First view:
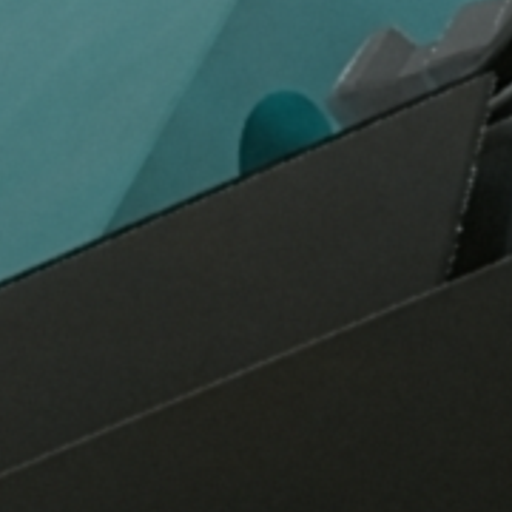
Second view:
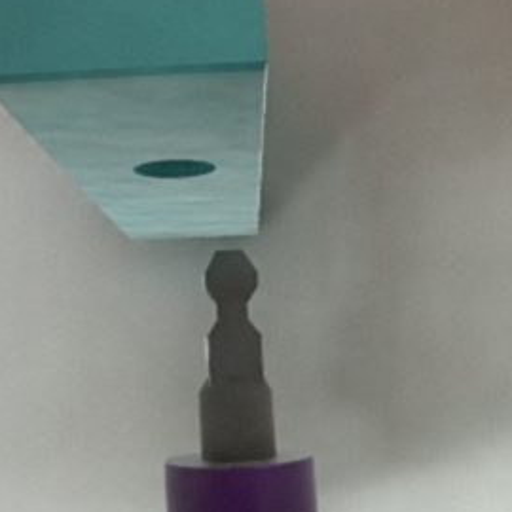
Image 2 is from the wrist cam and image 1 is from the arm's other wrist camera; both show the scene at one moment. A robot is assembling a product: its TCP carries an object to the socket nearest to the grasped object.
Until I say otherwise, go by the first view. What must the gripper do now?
Move the object 3.0 mm down in the image and 6.7 mm away from the camera. Then guide it straight in.
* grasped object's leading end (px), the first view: (344, 106)
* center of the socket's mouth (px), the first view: (291, 167)
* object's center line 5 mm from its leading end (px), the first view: (403, 89)
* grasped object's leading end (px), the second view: (228, 250)
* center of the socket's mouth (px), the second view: (174, 169)
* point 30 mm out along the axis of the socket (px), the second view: (183, 407)
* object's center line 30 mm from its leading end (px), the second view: (241, 498)
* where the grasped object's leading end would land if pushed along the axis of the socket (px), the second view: (224, 160)
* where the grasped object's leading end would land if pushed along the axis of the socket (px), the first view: (218, 142)
